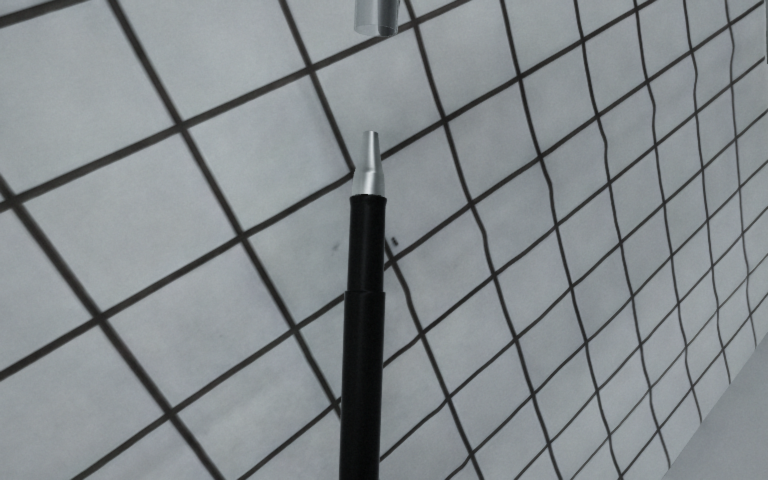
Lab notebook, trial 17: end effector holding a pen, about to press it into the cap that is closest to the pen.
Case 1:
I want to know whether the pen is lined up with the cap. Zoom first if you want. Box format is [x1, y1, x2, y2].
[250, 0, 540, 290]
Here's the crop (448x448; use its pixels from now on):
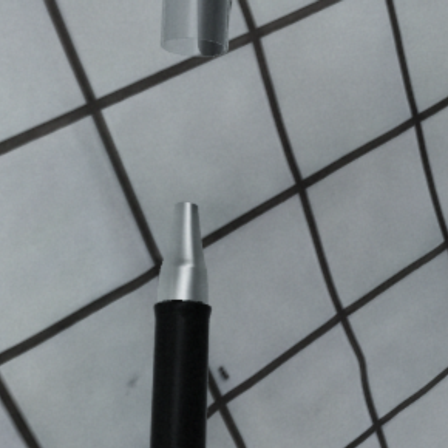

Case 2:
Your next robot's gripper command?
Tilt the pen's tail end 12.5 deg to the far side, pivoting on its leading end. Shift the pen 1.6 mm to the near side. Then guide it straight in.

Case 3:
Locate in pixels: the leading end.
(186, 203)

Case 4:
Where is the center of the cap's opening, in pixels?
(194, 47)

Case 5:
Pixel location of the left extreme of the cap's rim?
(162, 45)

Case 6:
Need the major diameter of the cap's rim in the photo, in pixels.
62

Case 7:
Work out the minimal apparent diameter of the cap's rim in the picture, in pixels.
17

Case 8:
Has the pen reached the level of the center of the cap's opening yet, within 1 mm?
No

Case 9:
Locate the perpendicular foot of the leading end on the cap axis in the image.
(186, 203)

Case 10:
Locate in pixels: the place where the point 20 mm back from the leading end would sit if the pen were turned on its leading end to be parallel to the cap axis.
(179, 336)

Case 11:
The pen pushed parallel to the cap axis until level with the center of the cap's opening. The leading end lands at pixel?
(193, 50)

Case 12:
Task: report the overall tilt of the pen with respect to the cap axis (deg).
12.5
